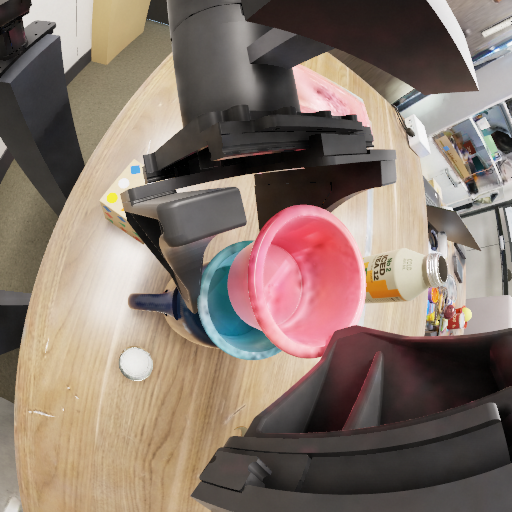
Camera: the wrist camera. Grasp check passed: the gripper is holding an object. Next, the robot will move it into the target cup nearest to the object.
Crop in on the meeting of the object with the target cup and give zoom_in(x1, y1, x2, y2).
zoom_in(110, 160, 340, 390)
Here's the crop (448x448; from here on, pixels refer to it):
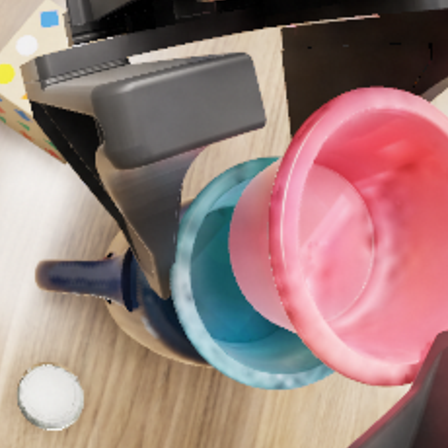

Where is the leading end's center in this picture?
(307, 243)

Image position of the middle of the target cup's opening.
(289, 272)

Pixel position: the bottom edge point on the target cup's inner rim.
(298, 372)

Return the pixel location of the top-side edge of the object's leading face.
(300, 159)

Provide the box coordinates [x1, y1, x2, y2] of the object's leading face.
[227, 159, 374, 329]

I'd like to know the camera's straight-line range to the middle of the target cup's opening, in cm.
15.6 cm

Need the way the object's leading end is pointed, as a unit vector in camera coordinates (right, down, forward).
[-0.48, 0.14, 0.87]

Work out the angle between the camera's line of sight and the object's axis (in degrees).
31

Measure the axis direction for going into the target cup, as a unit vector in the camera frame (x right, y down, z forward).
[-0.44, 0.17, 0.88]

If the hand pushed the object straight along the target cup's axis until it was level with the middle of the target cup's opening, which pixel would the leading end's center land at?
(296, 245)

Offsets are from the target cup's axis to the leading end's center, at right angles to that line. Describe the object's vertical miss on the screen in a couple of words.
Too far up

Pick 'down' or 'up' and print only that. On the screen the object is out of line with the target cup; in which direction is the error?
up

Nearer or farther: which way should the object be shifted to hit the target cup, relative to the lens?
Nearer

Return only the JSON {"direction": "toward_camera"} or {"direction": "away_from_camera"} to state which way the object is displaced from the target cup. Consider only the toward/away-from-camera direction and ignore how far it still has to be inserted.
{"direction": "away_from_camera"}

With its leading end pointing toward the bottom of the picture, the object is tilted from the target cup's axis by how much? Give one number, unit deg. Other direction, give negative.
-1

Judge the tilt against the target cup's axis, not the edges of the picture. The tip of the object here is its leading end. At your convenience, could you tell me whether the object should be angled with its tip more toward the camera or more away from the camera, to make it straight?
Away
